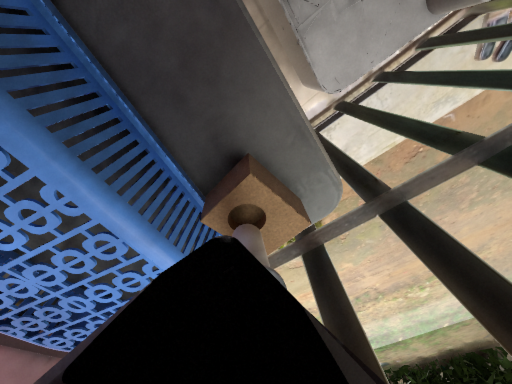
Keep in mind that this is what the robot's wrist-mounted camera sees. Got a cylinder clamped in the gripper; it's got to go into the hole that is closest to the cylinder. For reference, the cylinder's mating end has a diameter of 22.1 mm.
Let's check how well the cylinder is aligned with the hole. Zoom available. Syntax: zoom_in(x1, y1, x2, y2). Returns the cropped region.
zoom_in(190, 170, 300, 280)
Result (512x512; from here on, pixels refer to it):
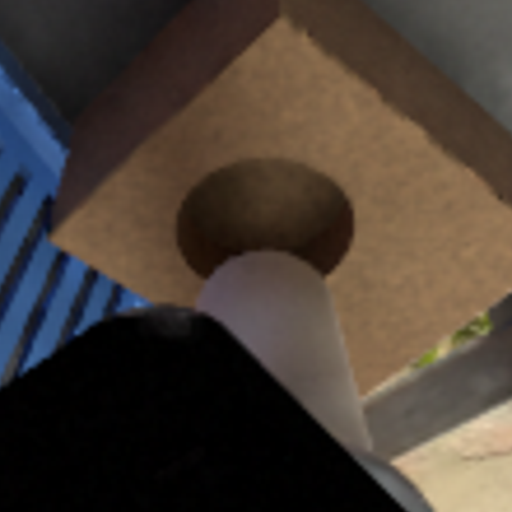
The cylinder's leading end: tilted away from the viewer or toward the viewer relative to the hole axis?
away
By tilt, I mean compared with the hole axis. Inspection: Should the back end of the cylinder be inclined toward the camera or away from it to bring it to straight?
The back end should be inclined 24° away from the camera.
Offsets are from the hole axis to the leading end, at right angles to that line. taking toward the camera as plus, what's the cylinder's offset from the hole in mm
-12.5 mm
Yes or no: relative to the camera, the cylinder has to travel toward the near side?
Yes
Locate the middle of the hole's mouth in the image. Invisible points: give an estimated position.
x=265, y=230
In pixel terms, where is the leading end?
x=265, y=316
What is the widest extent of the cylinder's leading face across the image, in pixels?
139 px
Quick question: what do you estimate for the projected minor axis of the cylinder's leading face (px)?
132 px
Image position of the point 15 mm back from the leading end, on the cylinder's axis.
x=267, y=356
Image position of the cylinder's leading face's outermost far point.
x=268, y=382
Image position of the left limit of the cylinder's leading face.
x=195, y=320
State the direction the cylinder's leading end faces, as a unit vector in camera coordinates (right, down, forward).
[-0.06, -0.14, 0.99]
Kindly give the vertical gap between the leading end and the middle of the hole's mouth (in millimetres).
6.0 mm
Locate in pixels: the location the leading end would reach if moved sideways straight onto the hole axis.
x=266, y=257
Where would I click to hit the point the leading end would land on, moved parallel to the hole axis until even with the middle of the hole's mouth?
x=264, y=289
